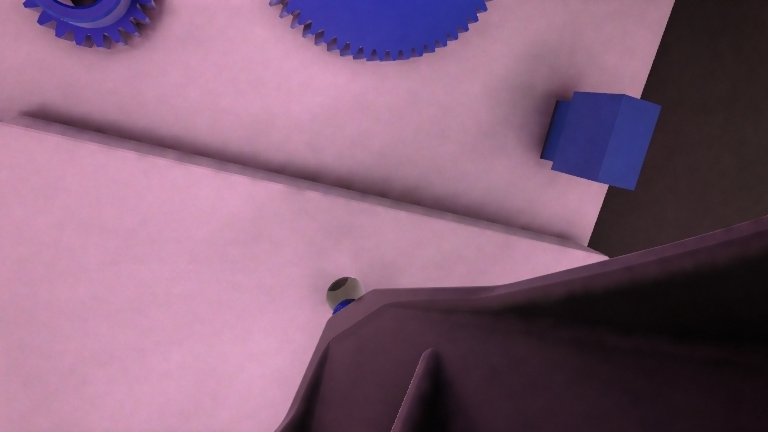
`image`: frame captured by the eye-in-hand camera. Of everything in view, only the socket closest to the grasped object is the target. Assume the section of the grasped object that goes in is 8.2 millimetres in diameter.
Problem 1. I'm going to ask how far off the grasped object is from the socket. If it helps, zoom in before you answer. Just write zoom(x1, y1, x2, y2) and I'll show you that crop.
zoom(300, 240, 400, 340)
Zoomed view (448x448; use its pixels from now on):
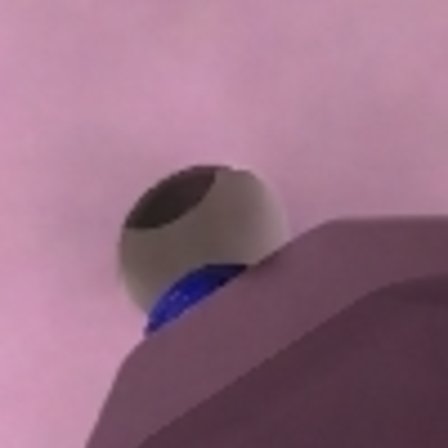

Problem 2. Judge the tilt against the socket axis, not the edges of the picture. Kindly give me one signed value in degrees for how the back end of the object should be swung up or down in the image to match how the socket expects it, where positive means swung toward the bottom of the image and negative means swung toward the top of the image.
+7°

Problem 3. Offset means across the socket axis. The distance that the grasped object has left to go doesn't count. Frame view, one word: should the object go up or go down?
up

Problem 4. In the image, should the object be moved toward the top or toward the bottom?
Top

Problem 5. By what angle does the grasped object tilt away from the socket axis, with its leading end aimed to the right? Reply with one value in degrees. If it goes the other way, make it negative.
5

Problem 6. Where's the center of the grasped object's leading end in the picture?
(221,338)

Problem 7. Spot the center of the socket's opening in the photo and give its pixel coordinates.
(204,248)

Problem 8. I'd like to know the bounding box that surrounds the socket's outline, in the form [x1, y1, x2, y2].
[120, 168, 287, 327]

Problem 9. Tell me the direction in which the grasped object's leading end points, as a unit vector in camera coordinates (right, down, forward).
[-0.24, -0.14, 0.96]

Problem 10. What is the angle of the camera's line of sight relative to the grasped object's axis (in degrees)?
21 degrees

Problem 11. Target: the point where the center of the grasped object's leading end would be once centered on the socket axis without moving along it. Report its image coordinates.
(242,305)

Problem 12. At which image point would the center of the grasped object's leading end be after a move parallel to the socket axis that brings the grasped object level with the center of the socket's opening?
(185,279)

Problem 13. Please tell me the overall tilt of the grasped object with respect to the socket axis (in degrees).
9 degrees

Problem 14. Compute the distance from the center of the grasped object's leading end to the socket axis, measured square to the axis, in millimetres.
2.0 mm
